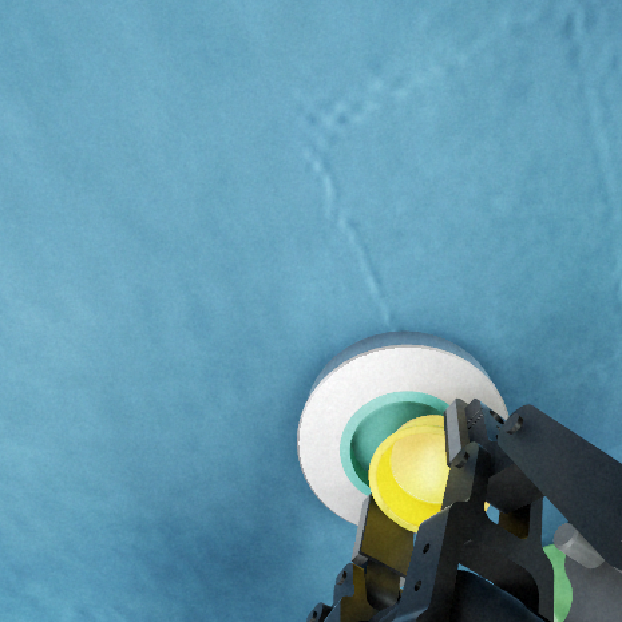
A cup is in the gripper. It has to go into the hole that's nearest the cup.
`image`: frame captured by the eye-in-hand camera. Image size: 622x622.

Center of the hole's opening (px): (405, 453)
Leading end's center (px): (436, 462)
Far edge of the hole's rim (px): (413, 497)
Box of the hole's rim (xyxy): [349, 401, 460, 497]
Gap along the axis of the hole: 5.4 mm
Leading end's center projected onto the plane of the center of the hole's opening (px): (434, 455)
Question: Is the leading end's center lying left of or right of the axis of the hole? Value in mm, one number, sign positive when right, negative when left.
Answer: +12.0
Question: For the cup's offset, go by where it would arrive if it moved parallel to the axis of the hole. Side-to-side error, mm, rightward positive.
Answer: 12.0 mm
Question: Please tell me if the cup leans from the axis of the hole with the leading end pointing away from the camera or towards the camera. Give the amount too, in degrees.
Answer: Away, 5.4°
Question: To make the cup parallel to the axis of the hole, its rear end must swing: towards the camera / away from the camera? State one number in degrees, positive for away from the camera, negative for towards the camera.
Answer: +5.4
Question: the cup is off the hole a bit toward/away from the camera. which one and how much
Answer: away, 3.5 mm
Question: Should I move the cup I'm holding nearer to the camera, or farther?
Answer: I should move it nearer.
